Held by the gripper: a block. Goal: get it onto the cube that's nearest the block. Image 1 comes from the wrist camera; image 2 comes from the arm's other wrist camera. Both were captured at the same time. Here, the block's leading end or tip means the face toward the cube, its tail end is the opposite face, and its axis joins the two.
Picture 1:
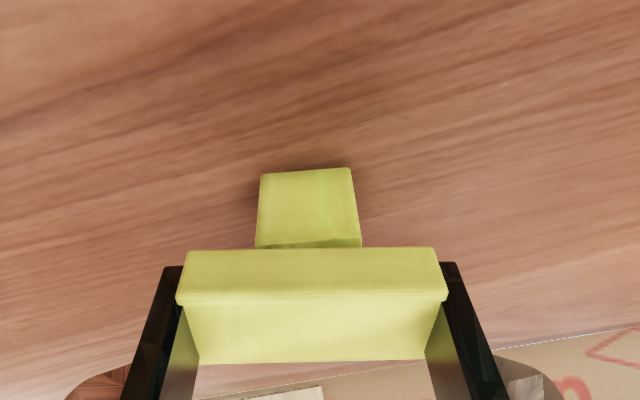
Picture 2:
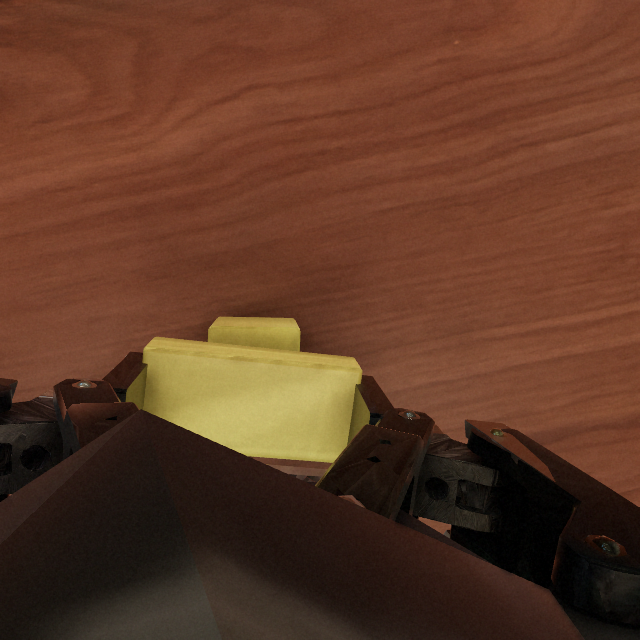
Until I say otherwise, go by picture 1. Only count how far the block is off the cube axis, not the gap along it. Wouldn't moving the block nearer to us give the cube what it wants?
No
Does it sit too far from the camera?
No.
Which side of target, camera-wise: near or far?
Near.
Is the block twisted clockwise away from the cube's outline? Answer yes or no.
Yes
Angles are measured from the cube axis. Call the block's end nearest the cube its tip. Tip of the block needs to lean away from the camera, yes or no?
No
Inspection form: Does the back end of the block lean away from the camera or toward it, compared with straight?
The back end leans 3.9° toward the camera.
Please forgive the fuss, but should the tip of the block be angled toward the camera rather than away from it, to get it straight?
Yes
